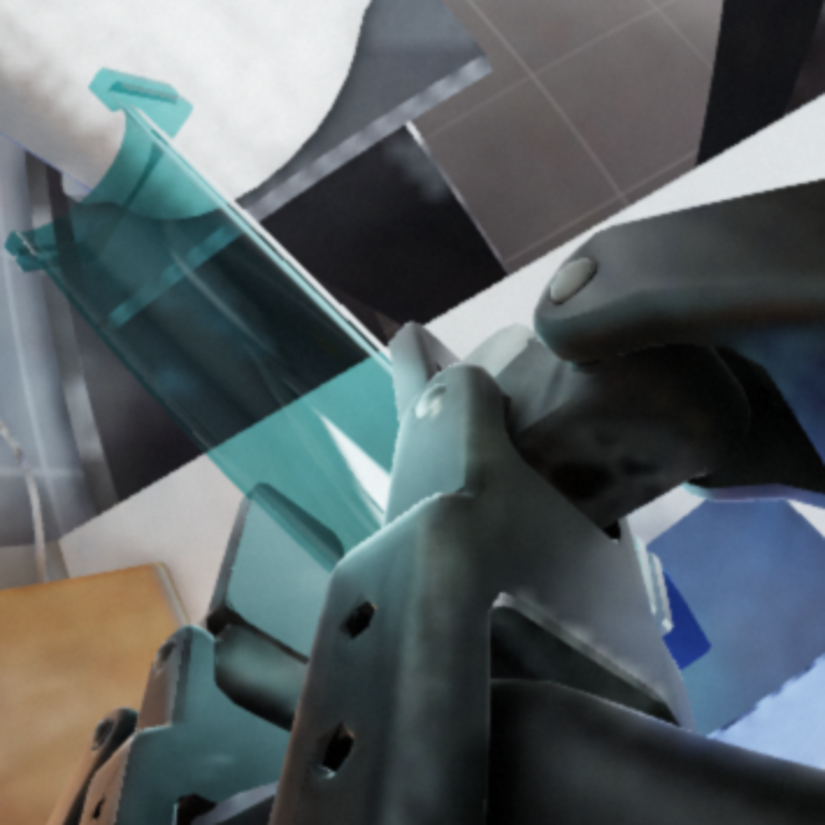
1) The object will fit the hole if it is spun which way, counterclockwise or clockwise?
counterclockwise
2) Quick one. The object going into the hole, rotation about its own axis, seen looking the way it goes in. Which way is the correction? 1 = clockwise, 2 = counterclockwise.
2
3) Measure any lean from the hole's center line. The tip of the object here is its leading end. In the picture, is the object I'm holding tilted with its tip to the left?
No
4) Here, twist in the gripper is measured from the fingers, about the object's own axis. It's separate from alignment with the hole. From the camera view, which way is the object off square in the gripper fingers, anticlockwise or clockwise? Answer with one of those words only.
clockwise
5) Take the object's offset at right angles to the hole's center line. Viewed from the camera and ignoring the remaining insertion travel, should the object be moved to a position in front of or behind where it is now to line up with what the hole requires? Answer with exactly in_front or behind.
behind
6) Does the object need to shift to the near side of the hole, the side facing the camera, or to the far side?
far
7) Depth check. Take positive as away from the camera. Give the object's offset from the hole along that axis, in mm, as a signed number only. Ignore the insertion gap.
-2
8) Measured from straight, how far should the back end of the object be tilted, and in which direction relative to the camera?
15°, toward the camera
